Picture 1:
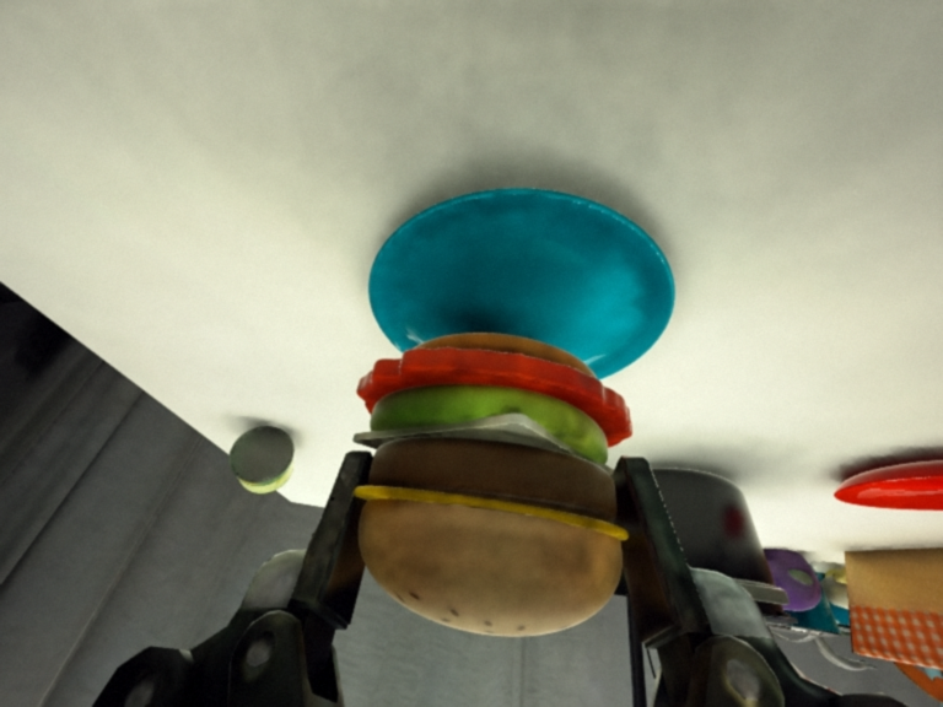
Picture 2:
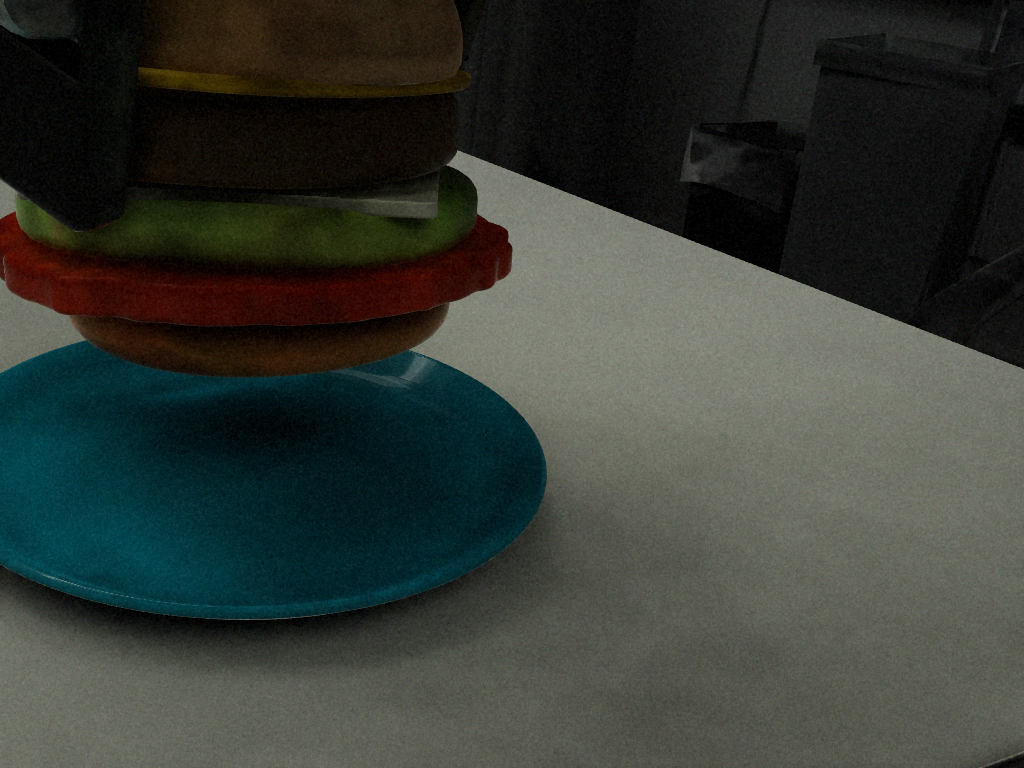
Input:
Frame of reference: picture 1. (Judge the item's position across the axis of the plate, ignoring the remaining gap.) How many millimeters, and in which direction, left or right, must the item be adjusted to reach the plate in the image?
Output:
5 mm, right
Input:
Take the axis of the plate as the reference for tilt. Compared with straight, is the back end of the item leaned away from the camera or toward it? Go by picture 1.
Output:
Away from the camera
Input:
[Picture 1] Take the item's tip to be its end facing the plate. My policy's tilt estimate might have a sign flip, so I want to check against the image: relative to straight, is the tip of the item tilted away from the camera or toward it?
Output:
The tip is tilted toward the camera.
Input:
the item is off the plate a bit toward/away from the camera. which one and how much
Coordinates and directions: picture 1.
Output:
away, 4 mm
